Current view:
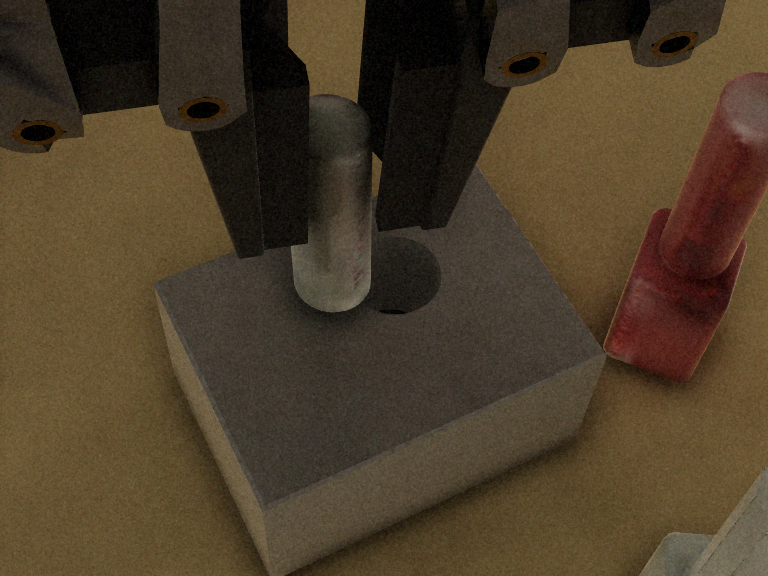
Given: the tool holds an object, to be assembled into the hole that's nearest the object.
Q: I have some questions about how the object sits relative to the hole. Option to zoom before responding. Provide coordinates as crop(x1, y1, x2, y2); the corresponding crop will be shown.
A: crop(170, 80, 540, 450)
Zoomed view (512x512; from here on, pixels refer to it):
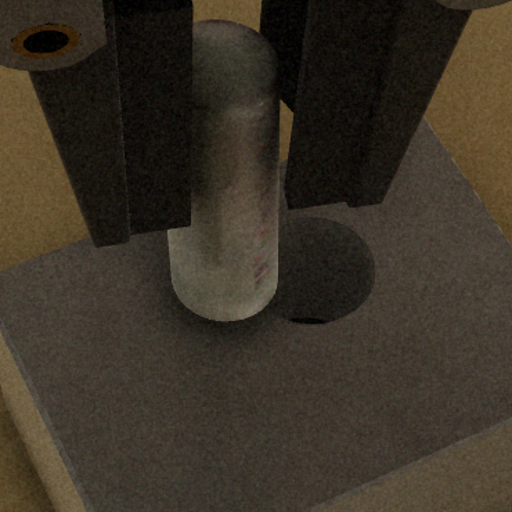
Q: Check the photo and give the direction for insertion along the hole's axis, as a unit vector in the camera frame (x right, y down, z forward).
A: [-0.03, 0.53, 0.85]
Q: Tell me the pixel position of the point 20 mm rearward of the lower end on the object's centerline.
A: (224, 197)
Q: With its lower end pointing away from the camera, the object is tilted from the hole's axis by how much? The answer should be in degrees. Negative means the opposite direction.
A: -2
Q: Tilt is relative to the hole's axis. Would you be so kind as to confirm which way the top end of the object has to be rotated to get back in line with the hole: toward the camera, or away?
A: Toward
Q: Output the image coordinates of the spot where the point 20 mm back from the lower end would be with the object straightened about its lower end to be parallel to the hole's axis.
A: (224, 200)
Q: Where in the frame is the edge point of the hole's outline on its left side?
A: (246, 267)
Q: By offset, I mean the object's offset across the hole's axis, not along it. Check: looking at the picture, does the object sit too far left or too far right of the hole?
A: Too far left
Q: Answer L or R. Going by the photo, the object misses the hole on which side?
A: L
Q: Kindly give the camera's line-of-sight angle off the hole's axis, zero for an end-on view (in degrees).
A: 33
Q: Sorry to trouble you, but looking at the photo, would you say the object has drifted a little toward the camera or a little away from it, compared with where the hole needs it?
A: toward
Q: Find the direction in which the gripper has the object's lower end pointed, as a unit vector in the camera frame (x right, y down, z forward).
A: [-0.03, 0.55, 0.83]
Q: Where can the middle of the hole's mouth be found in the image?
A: (311, 269)
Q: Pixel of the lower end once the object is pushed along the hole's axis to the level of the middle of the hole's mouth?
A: (224, 293)
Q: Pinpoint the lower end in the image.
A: (224, 282)
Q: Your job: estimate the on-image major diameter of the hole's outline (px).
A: 129
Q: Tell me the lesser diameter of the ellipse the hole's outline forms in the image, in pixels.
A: 106
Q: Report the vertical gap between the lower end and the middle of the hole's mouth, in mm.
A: 3.0
